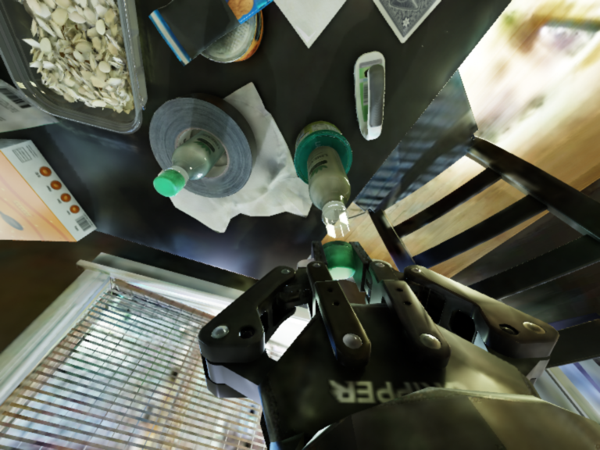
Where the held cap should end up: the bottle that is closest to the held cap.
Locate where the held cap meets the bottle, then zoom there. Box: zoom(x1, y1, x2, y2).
zoom(290, 190, 390, 290)
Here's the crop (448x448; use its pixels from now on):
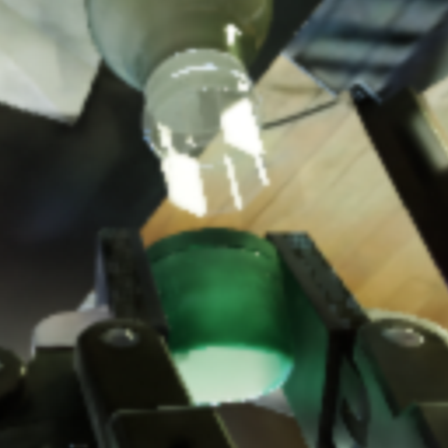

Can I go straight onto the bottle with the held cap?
No. Tilt the held cap's rear end 3° right and 15° toward the camera, pivoting on its leading end. Shift the held cap 5.1 mm right and 2.4 mm away from the camera. Then slide it straight on.

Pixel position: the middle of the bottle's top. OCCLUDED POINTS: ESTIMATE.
[216, 177]

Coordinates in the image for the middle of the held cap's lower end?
[205, 265]

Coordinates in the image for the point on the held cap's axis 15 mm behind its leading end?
[214, 344]

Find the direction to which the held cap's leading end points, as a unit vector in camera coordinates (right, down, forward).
[0.00, -0.80, 0.60]

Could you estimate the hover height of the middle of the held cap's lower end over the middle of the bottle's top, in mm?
25.2

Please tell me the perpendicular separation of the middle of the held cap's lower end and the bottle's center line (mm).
5.6
